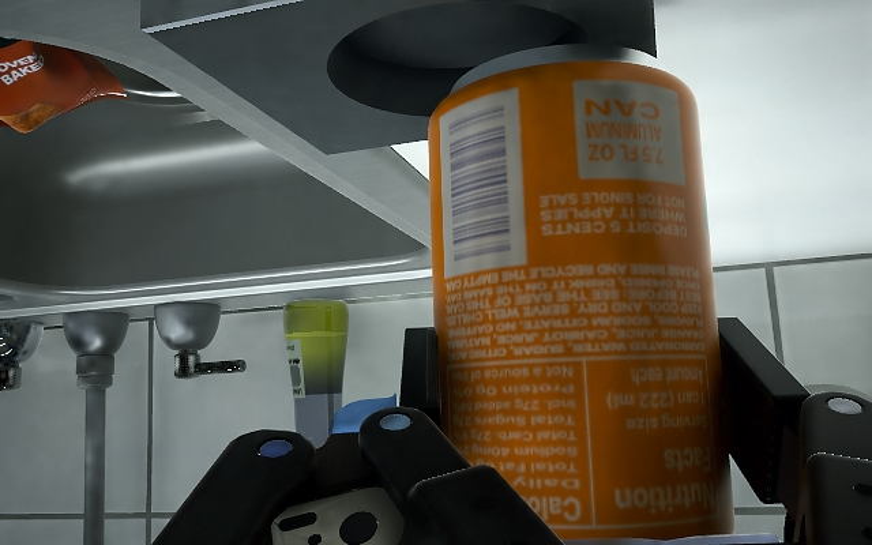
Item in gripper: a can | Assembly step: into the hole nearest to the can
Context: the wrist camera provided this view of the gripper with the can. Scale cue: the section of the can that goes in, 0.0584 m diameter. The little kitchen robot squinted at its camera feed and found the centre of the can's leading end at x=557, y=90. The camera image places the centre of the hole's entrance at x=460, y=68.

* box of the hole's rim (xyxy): [326, 1, 593, 117]
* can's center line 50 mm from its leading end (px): x=570, y=313
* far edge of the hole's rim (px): x=470, y=115
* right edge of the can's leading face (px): x=670, y=82
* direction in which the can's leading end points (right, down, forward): [-0.03, -0.99, 0.16]
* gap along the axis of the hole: 6.0 mm
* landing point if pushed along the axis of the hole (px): x=555, y=65

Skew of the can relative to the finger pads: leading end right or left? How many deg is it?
0°

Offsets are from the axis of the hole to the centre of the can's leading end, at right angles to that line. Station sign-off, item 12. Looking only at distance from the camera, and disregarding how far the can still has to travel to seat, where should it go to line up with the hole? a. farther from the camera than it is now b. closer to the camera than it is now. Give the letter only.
b

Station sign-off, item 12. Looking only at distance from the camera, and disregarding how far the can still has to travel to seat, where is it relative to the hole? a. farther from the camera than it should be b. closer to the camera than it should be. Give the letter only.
a

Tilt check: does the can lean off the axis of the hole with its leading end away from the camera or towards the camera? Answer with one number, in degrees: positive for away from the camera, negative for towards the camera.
0

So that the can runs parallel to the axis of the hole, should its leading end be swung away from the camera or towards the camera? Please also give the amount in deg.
0°

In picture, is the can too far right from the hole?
Yes

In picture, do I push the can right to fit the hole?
No

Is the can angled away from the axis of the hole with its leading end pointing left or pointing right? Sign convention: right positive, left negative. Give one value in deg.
1

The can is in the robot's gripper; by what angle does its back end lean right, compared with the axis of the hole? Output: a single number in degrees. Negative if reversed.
-1
